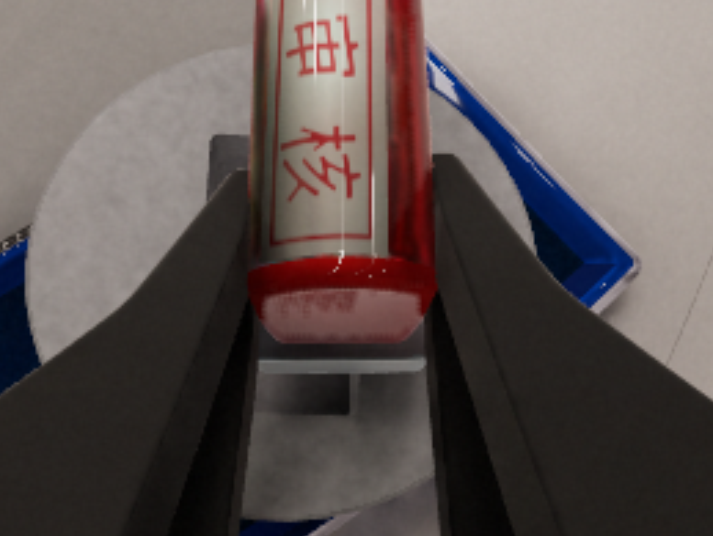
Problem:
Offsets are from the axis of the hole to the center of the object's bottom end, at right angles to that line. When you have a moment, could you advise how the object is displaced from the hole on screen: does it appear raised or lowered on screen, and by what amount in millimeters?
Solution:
Raised, 5.6 mm

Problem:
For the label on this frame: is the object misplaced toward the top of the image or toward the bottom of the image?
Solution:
Top

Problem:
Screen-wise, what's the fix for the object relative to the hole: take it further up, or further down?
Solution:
Take it further down on the screen.

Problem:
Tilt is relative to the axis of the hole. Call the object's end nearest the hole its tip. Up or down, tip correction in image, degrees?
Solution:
Up 2°

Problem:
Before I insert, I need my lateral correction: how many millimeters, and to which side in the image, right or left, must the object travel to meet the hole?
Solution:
8.7 mm, left

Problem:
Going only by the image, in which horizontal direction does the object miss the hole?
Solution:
Rightward

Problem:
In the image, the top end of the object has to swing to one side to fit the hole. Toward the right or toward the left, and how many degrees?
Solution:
Toward the right, 2°

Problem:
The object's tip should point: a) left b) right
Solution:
a

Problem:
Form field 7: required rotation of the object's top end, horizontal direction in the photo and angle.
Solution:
Right, 2°
